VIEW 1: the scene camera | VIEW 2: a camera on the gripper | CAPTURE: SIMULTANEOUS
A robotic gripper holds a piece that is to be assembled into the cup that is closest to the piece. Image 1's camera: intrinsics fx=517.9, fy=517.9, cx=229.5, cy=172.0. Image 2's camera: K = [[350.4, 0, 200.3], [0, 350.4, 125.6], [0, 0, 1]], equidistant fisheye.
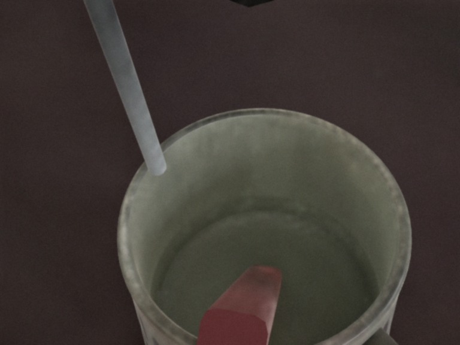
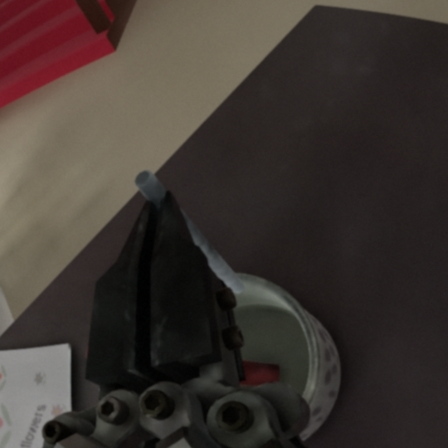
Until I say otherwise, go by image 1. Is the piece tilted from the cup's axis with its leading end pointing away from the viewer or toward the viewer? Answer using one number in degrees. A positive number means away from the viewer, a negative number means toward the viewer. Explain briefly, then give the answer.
If it were straight, the piece would be seen about 37° from end-on
It's seen about 37° from end-on
Its tail end leans 37 - 37 = 0°
Answer: 0
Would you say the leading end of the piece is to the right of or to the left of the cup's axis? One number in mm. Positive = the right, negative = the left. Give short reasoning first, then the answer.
Leading end at (158, 169), cup at (261, 215)
Gap along the axis ≈ 4.4 mm
Pushed straight in, it lands at (160, 176)
Its miss has a component of 93.4 px to the left
Scale that way ≈ 2.91 px/mm
Offset = 93.4 / 2.91 = 32.1 mm
Answer: -32.1
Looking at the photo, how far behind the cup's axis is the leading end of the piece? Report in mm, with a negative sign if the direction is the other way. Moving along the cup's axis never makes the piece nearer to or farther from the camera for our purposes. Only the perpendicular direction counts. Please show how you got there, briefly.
Image 1: leading end at (158, 169), cup at (261, 215)
Image 2: leading end at (239, 287), cup at (213, 364)
Let g be the gap along the axis, d the offset away from image 1's camera, and s the offset to the right in image 1
s ≈ -32.1 mm
In image 1 it looks 16.5 mm out along the axis: 0.5 g + 0.85 d + 0.16 s = 16.5
In image 2 it looks 1.4 mm out along the axis: 0.37 g - 0.76 d - 0.54 s = 1.4
Solving: g = 4.2 mm, d = 23.0 mm
Answer: 23.0
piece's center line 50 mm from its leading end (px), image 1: (120, 63)
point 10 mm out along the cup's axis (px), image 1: (261, 199)
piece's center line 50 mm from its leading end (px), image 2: (197, 242)
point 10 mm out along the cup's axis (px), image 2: (205, 361)
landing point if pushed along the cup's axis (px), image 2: (241, 290)
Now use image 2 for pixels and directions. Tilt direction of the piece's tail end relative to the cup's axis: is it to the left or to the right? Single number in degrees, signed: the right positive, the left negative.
-1
